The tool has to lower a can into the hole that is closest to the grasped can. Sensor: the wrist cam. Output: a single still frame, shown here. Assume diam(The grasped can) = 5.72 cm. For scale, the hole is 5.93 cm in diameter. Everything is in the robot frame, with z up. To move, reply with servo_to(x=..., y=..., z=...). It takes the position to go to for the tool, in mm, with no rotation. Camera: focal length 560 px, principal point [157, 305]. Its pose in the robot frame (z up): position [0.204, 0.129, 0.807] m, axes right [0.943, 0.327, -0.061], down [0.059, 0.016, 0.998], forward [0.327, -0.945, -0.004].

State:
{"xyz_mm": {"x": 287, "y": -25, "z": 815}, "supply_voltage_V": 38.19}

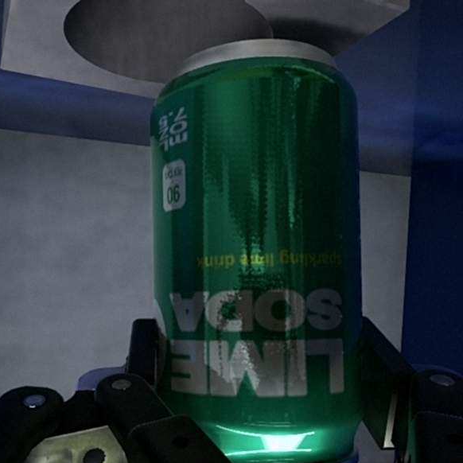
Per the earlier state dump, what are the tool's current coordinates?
{"x": 287, "y": -25, "z": 815}

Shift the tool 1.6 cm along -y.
servo_to(x=287, y=-41, z=815)

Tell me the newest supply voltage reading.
38.19 V
